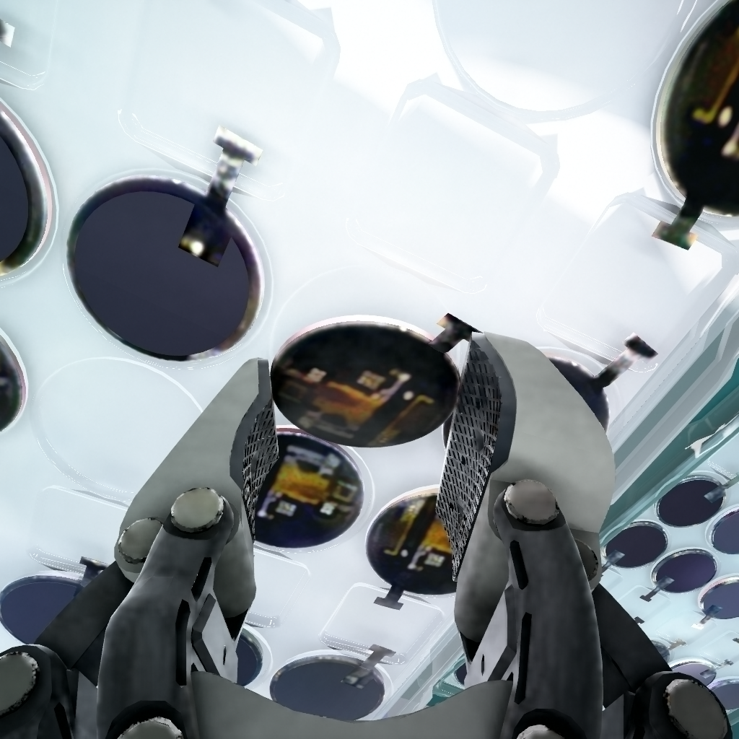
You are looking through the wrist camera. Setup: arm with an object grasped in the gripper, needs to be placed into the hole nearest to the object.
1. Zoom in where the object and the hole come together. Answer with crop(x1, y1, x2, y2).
crop(220, 140, 620, 540)
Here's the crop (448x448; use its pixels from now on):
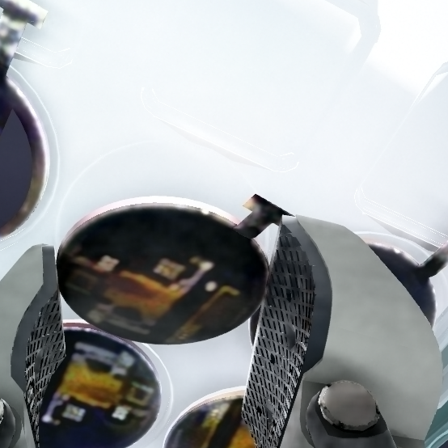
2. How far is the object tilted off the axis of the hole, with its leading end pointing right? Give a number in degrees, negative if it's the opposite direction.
1
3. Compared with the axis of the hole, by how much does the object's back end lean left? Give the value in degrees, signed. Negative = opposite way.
1
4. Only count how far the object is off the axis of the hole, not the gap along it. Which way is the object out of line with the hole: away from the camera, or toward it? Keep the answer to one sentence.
It is out of line away from the camera.
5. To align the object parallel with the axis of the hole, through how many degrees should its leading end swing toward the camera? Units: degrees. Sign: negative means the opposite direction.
-18
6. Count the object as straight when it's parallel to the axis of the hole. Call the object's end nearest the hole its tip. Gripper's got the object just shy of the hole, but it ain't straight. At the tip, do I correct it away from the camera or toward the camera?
Away
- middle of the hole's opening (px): (163, 241)
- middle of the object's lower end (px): (162, 273)
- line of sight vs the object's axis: 49°
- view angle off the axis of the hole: 28°
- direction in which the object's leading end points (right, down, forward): [0.04, -0.73, 0.68]
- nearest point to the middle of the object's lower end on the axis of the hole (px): (162, 261)
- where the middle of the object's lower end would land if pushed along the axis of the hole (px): (162, 253)
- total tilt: 18°
